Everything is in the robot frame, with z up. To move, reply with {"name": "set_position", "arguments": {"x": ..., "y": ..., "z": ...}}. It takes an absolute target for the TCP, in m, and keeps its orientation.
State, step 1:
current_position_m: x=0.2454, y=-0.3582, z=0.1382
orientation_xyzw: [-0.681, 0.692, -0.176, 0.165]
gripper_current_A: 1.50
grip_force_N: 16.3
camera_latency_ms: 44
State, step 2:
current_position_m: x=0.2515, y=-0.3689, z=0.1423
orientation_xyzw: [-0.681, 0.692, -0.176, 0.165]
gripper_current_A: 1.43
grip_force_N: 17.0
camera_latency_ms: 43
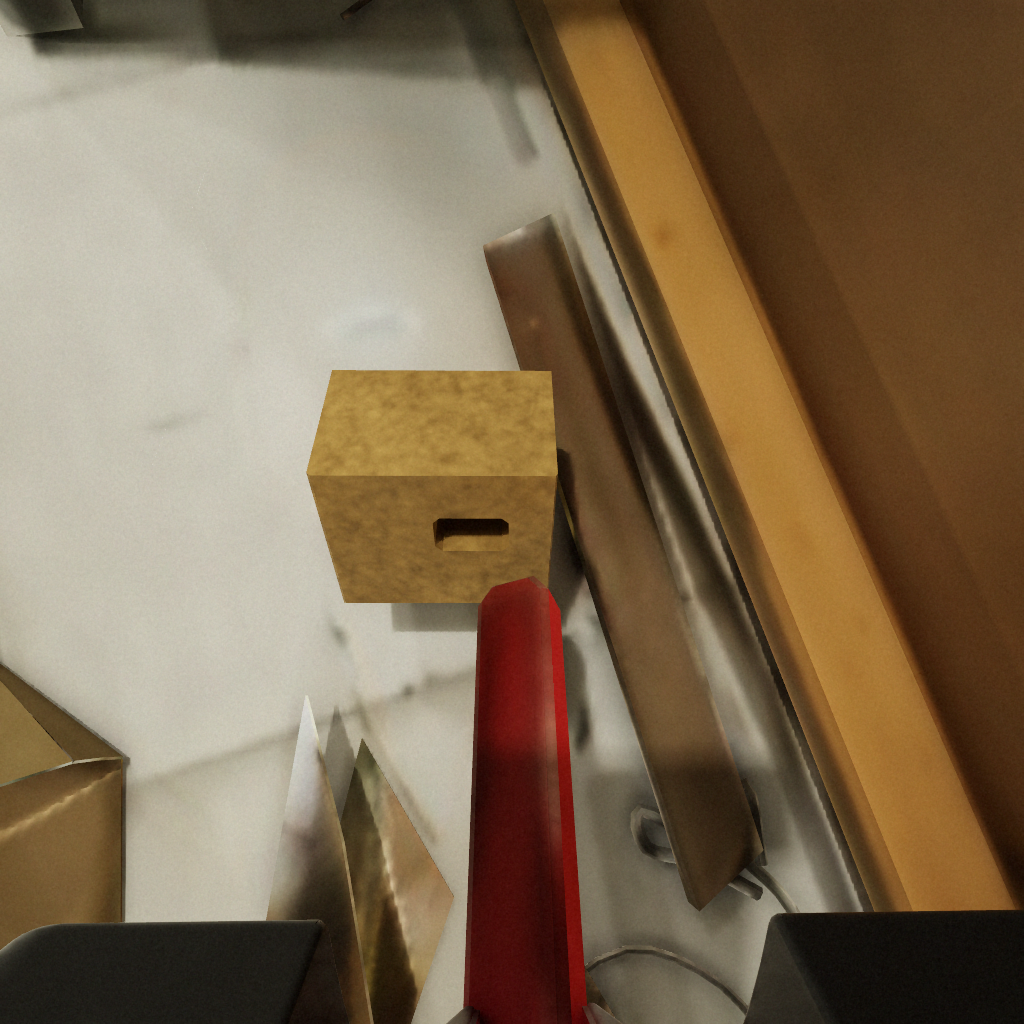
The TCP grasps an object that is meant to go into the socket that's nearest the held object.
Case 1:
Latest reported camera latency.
43 ms
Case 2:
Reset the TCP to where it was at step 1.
{"name": "set_position", "arguments": {"x": 0.2454, "y": -0.3582, "z": 0.1382}}
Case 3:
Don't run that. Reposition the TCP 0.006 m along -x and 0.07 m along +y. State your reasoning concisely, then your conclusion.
Now at x=0.2515, y=-0.3689, z=0.1423
Move by x=-0.0060, y=0.0700, z=0.0000
x: 0.2515 - 0.0060 = 0.2455
y: -0.3689 + 0.0700 = -0.2989
z: 0.1423 + 0.0000 = 0.1423
Final answer: {"name": "set_position", "arguments": {"x": 0.2455, "y": -0.2989, "z": 0.1423}}
